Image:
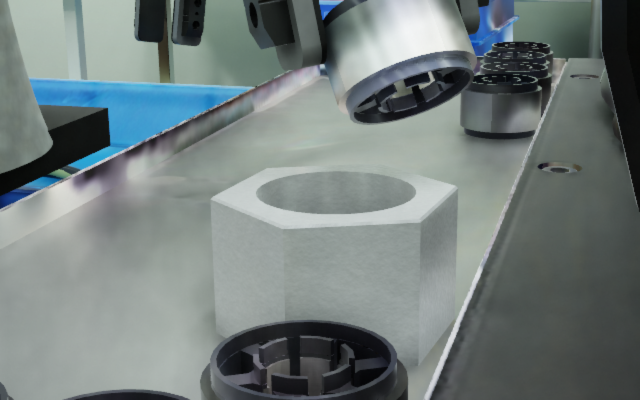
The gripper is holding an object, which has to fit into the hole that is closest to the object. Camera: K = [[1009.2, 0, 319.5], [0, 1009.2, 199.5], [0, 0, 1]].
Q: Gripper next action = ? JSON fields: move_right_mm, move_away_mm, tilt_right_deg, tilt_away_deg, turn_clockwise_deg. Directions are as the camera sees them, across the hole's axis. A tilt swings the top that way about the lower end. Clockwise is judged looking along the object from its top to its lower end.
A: {"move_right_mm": -18.2, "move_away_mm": -16.5, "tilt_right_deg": 18, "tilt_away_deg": -29, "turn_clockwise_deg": 0}

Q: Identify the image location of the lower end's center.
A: [411, 97]

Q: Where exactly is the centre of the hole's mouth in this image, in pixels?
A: [335, 191]

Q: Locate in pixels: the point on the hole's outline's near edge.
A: [332, 214]

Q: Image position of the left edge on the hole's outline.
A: [256, 191]

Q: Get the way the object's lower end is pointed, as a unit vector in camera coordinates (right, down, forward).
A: [0.30, 0.93, -0.24]

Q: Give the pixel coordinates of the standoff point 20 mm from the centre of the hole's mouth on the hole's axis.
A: [335, 107]

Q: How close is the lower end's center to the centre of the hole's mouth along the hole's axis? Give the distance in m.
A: 0.0194 m

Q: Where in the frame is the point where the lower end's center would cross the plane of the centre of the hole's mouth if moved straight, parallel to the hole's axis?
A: [410, 173]
